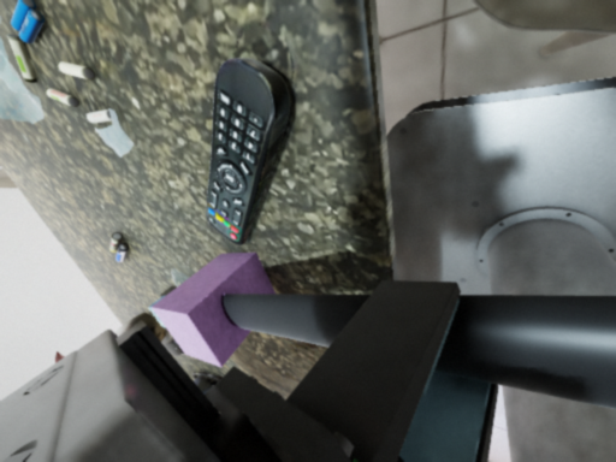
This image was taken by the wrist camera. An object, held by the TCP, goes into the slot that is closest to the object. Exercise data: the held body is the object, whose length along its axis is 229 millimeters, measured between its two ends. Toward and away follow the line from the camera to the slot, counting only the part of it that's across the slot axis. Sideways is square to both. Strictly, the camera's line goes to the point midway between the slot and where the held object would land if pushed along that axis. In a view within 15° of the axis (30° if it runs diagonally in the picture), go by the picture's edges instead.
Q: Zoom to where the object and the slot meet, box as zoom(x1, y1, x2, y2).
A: zoom(150, 190, 360, 400)
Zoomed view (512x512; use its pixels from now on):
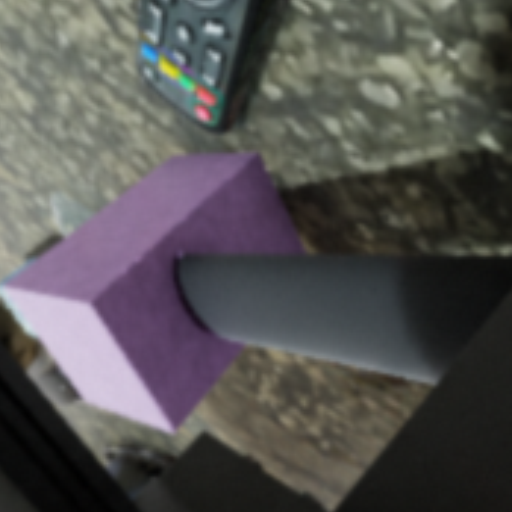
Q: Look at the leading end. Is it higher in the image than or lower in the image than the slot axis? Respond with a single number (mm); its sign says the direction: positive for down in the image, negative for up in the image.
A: 0
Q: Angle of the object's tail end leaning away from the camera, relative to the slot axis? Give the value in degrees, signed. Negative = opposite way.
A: -13
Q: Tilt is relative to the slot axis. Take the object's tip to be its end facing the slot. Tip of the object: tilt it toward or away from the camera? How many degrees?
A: Toward, 13°
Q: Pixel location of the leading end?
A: (203, 303)
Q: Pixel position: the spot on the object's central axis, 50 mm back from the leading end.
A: (281, 314)
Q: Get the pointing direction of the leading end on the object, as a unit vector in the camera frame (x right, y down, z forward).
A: [-0.68, 0.17, 0.72]
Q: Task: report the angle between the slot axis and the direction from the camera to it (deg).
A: 40 deg
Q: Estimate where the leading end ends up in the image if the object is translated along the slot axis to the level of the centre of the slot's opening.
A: (193, 301)
